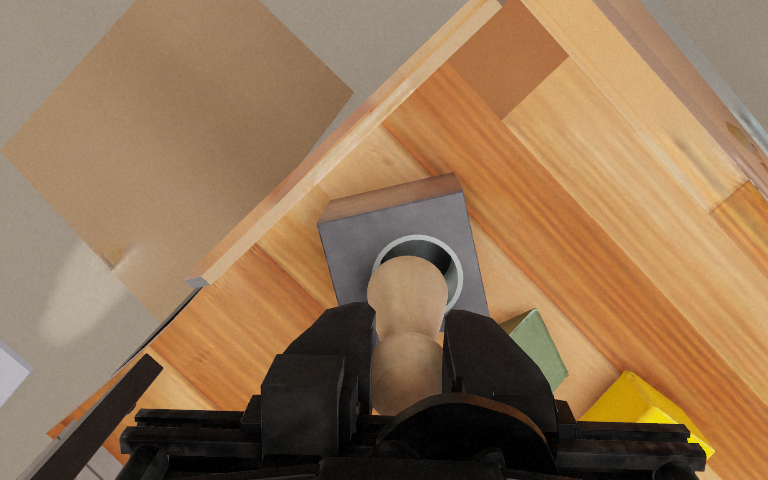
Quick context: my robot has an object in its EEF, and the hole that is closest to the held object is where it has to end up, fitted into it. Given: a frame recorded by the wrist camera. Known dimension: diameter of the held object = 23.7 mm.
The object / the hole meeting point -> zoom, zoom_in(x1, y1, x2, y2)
zoom_in(280, 180, 530, 430)
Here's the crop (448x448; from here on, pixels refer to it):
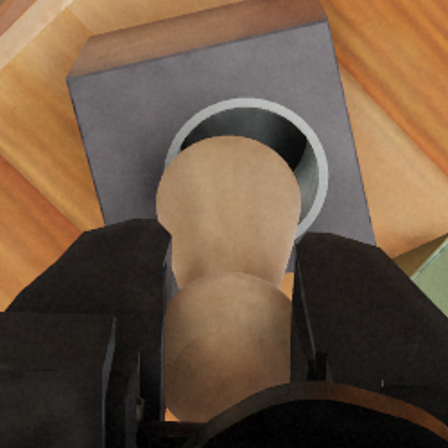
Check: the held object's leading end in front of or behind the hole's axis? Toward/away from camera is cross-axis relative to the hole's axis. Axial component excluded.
Behind
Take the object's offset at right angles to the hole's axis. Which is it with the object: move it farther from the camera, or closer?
Move it closer to the camera, 2 mm.
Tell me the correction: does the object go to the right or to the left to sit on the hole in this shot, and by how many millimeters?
To the right, 3 millimeters
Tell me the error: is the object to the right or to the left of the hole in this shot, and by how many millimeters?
To the left, 3 millimeters
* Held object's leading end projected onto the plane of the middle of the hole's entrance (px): (228, 191)
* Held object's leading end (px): (228, 203)
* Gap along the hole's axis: 7 mm
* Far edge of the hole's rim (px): (248, 246)
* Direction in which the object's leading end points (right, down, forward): [0.03, -0.29, 0.96]
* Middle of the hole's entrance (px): (245, 177)
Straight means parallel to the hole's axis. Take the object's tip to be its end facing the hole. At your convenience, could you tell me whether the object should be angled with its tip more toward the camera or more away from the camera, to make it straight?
Away
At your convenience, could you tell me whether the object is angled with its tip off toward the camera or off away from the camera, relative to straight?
Toward
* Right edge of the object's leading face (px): (300, 201)
